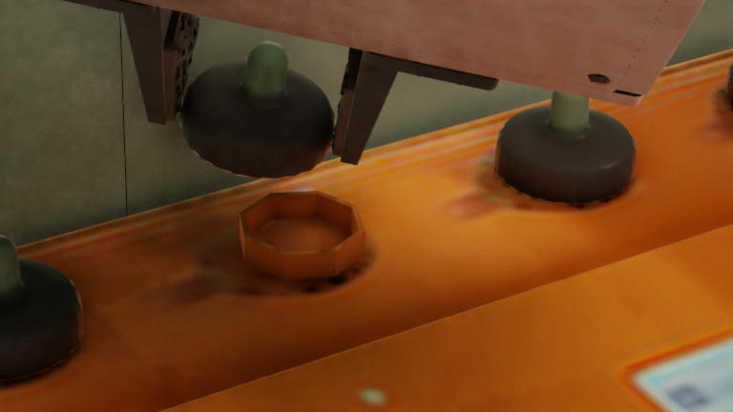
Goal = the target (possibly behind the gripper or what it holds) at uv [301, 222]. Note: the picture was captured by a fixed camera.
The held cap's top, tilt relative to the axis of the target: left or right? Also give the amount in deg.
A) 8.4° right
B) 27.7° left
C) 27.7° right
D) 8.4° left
A

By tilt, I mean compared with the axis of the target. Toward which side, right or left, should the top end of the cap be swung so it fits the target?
left

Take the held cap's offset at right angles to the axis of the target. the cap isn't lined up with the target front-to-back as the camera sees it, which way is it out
back, away from the camera

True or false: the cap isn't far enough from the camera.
False

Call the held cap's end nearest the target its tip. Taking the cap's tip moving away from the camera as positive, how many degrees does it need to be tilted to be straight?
-6.0°
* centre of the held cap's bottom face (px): x=254, y=135
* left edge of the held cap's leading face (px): x=178, y=125
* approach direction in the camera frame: [-0.03, 0.86, 0.51]
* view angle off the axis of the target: 58.8°
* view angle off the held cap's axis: 55.5°
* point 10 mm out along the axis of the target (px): x=302, y=185
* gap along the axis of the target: 19.0 mm
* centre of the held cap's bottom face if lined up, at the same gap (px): x=302, y=151
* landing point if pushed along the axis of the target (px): x=254, y=205
